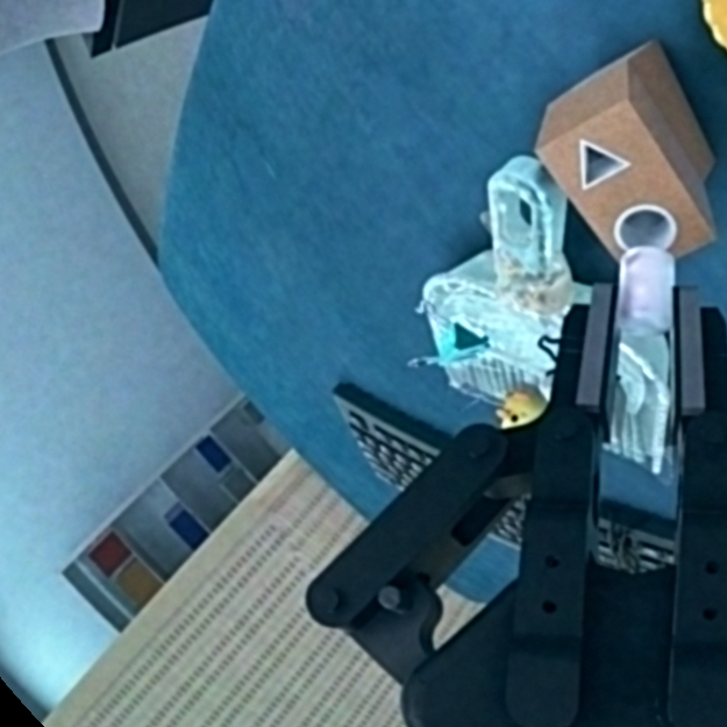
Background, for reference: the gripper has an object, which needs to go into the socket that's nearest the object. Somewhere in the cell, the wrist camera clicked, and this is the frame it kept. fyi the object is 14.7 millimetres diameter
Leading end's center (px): [648, 258]
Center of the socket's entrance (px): [645, 231]
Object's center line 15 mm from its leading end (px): [646, 306]
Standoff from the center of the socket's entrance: 13.5 mm
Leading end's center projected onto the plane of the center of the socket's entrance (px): [645, 231]

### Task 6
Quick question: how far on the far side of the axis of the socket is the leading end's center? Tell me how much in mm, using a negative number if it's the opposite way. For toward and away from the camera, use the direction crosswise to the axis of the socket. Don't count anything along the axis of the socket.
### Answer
-0.1

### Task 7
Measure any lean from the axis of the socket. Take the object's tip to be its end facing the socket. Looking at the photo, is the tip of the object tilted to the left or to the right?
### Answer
To the right.

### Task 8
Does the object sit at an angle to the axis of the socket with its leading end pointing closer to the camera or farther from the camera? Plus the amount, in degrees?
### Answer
22 degrees closer

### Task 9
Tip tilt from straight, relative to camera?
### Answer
22° toward the camera.
